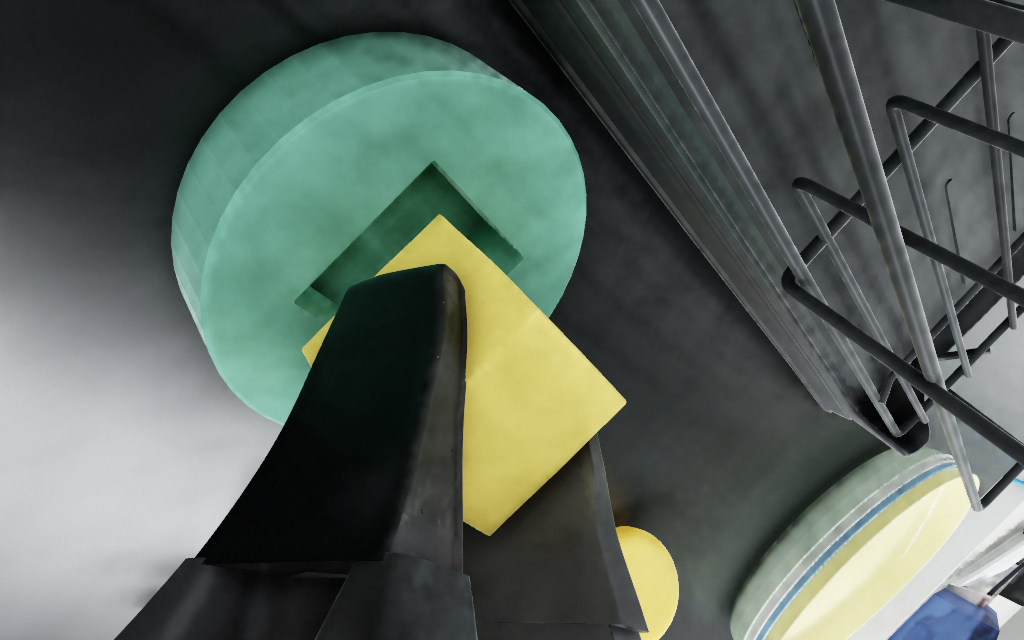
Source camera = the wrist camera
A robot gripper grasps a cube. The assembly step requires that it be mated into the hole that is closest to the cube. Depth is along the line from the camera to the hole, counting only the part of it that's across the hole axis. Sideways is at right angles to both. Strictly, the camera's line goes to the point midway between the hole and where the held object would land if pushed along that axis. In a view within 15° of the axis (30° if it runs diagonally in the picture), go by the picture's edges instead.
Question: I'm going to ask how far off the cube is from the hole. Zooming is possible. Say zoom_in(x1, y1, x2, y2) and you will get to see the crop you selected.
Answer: zoom_in(110, 70, 580, 540)
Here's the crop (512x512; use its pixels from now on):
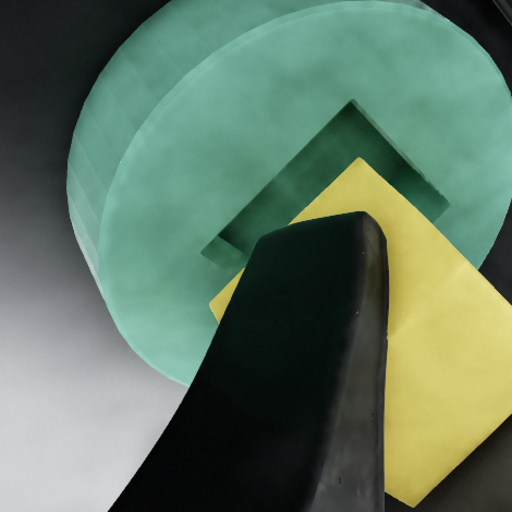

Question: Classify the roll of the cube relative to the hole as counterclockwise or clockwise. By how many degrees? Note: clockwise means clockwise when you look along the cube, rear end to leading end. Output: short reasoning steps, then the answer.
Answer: Across its leading end, its midline runs from (272, 347) to (410, 209)
Matched to the hole, that would run from (274, 348) to (409, 207)
So it's rolled about 1° clockwise
Final answer: clockwise, 1 degree

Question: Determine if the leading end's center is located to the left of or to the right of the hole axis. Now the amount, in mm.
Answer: left, 5.2 mm

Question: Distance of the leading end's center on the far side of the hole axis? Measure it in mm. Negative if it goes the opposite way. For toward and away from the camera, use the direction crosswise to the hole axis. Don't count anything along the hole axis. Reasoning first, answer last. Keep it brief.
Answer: Leading end at (341, 278), hole at (336, 226)
Gap along the axis ≈ 7.5 mm
Pushed straight in, it lands at (323, 255)
Its miss has a component of 13.6 px to the far side
Scale that way ≈ 4.01 px/mm
Offset = 13.6 / 4.01 = 3.4 mm
Final answer: 3.4

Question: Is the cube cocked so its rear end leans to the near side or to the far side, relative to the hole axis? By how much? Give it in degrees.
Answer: near side, 3 degrees

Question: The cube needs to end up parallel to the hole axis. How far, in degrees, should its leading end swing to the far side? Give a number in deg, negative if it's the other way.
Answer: -3

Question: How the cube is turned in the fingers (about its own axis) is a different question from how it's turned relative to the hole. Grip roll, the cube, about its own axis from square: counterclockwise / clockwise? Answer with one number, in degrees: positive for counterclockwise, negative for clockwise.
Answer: -4

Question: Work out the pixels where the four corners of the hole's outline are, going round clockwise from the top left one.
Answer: (352, 96), (452, 203), (323, 333), (198, 253)

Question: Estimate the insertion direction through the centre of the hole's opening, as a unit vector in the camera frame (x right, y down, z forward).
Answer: [-0.52, -0.56, 0.64]

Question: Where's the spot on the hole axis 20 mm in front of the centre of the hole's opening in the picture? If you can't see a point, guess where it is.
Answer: (390, 290)

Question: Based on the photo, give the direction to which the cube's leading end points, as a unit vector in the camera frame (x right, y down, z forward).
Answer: [-0.51, -0.52, 0.68]

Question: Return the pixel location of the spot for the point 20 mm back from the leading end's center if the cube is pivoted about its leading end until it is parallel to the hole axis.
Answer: (397, 347)
